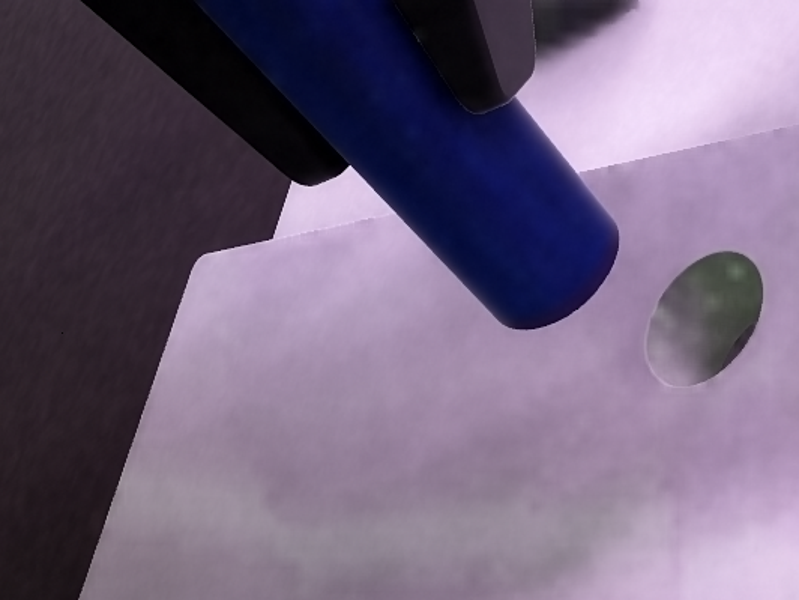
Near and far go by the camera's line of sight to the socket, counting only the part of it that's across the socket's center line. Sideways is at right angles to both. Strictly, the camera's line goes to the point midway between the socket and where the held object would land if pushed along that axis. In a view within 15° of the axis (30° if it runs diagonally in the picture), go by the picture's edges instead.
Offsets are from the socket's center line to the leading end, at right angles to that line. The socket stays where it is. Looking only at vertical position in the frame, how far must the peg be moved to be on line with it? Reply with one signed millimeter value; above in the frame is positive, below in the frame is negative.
+5.0 mm
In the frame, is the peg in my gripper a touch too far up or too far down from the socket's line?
down
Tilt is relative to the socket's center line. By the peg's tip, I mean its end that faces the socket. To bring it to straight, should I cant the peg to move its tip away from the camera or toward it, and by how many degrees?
Tip toward the camera, 1.6°
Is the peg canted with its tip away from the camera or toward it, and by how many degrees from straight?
Tip away from the camera, 1.6°
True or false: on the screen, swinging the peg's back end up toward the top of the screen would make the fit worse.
True
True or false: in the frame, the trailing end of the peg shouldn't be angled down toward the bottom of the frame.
False
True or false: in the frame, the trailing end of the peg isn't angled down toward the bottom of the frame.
True
